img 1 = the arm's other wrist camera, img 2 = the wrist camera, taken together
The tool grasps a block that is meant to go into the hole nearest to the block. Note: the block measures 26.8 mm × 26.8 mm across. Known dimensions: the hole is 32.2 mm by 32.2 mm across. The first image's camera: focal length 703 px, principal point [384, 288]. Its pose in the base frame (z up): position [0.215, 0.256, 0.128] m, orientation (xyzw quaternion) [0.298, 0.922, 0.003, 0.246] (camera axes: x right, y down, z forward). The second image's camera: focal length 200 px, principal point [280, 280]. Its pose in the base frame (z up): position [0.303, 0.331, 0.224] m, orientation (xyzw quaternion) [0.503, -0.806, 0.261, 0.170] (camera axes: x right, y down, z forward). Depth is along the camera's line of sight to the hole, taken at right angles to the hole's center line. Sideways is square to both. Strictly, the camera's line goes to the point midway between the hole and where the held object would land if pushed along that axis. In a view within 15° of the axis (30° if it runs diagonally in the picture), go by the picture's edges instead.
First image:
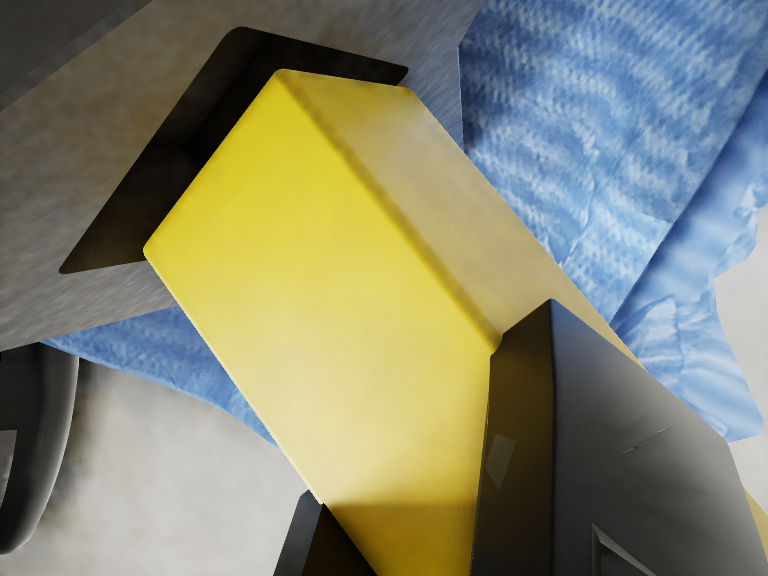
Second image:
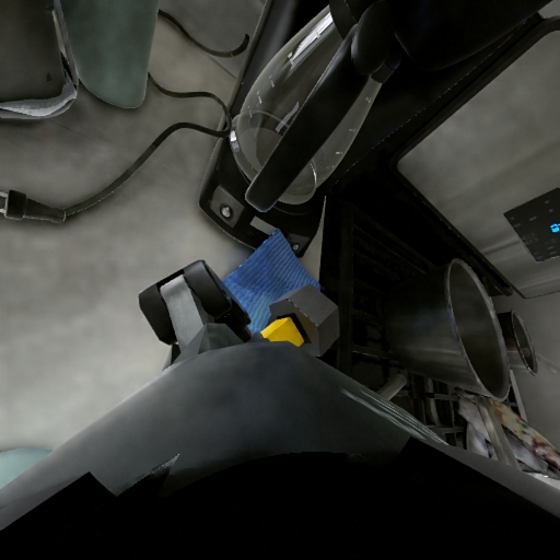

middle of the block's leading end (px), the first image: [281, 161]
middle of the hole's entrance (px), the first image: [248, 163]
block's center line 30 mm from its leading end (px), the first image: [442, 370]
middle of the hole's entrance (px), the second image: [293, 329]
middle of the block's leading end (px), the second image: [289, 330]
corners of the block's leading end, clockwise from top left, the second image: [275, 320], [290, 316], [305, 341], [289, 342]
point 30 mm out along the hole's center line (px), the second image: [270, 349]
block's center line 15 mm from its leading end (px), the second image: [279, 339]
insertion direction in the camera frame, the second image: [0.69, -0.42, 0.59]
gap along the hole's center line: 0.1 mm
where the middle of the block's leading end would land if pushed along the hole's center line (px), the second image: [289, 330]
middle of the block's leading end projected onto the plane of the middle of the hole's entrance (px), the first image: [280, 161]
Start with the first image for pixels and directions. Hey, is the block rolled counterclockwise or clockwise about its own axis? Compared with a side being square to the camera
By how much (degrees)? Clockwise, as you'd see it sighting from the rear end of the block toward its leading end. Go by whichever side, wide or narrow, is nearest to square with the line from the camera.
counterclockwise, 29 degrees
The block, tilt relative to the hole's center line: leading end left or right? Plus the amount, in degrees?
0 degrees
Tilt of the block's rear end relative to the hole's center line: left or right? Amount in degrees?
0 degrees
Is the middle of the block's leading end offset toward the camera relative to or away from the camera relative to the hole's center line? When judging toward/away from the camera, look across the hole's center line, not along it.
away
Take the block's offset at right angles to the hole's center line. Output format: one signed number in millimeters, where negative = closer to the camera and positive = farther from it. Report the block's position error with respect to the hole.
4.8
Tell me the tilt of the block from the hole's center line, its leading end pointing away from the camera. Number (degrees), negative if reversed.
0
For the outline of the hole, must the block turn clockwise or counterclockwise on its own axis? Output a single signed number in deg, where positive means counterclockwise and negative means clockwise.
-1
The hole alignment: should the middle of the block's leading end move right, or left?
left
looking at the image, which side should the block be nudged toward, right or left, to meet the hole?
left
